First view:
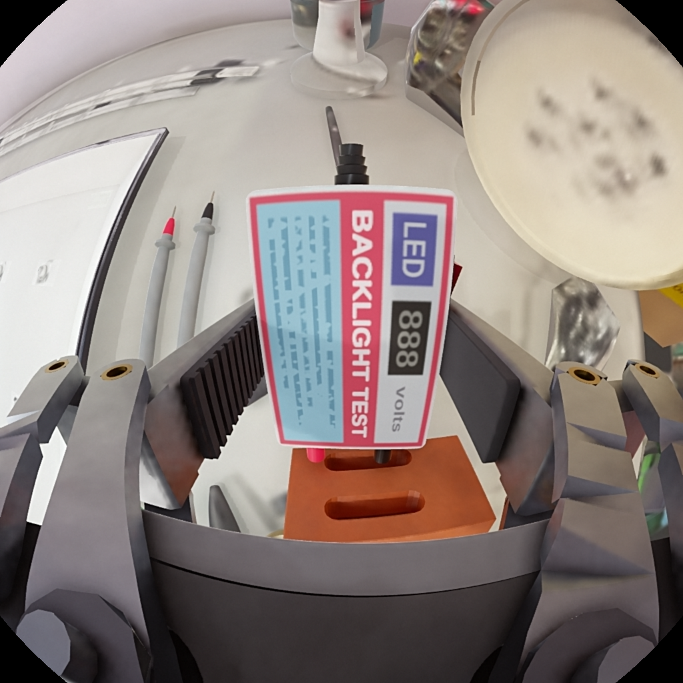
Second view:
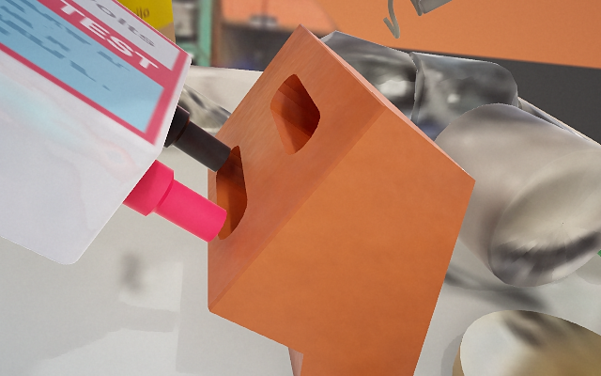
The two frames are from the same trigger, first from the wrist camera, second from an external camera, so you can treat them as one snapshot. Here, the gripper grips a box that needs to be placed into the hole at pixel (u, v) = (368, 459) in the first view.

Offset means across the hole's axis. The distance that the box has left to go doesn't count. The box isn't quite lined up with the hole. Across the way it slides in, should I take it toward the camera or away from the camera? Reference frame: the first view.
away

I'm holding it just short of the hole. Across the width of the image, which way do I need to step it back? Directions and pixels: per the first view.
To the right.

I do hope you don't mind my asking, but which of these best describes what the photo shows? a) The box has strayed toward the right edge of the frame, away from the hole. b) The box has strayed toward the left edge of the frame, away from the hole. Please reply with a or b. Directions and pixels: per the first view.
b

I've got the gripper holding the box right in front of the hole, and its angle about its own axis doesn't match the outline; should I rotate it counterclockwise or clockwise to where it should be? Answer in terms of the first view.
Rotate it 5.3° counterclockwise.
